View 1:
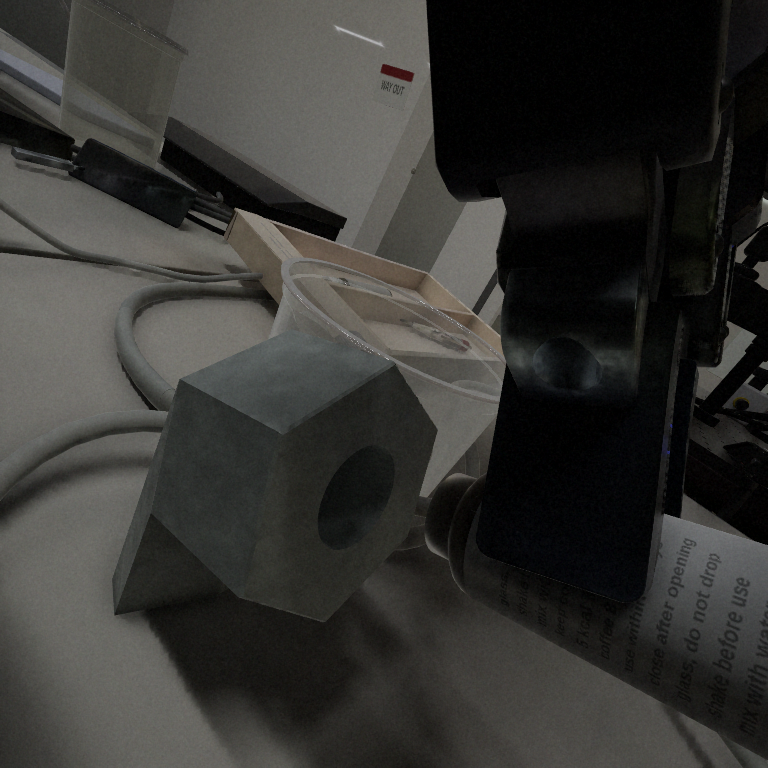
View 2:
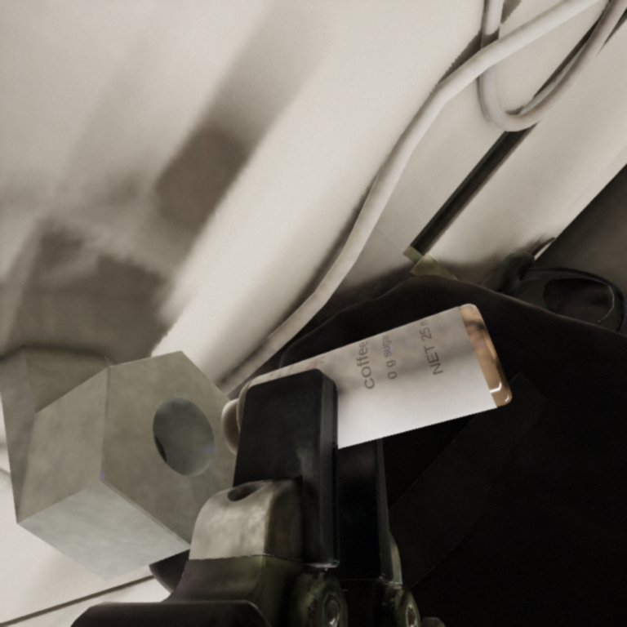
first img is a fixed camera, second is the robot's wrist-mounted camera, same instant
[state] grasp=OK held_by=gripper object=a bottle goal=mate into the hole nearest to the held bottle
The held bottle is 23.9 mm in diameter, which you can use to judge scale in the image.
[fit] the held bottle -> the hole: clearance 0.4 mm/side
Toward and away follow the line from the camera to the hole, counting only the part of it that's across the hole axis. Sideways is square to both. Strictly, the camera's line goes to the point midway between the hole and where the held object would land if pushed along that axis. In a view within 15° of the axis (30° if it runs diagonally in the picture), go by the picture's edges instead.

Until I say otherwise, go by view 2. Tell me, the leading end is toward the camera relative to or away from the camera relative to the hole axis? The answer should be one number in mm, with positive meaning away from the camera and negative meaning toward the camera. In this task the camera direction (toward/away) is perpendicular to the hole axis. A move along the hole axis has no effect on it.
-3.6
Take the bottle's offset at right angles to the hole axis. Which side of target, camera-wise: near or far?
Near.
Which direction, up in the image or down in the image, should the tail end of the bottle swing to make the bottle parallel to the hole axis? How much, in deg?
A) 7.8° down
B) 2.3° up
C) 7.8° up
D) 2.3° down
C
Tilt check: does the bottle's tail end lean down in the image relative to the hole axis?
yes
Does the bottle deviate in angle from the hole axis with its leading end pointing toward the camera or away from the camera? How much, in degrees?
toward, 1.1°
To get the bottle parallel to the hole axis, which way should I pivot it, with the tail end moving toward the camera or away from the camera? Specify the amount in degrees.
toward, 1.1°
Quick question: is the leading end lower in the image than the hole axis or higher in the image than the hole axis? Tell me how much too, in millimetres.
lower, 5.2 mm
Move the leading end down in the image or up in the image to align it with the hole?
up
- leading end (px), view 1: (449, 513)
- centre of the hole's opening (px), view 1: (359, 497)
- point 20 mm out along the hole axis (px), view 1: (433, 540)
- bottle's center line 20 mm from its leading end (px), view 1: (550, 555)
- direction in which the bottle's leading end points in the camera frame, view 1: [-0.73, -0.16, 0.66]
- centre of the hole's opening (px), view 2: (185, 435)
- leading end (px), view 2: (239, 428)
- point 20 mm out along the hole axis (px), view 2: (234, 410)
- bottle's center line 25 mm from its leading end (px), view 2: (317, 404)
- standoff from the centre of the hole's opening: 21.3 mm
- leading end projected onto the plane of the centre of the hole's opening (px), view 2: (185, 454)
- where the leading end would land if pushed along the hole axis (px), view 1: (368, 470)
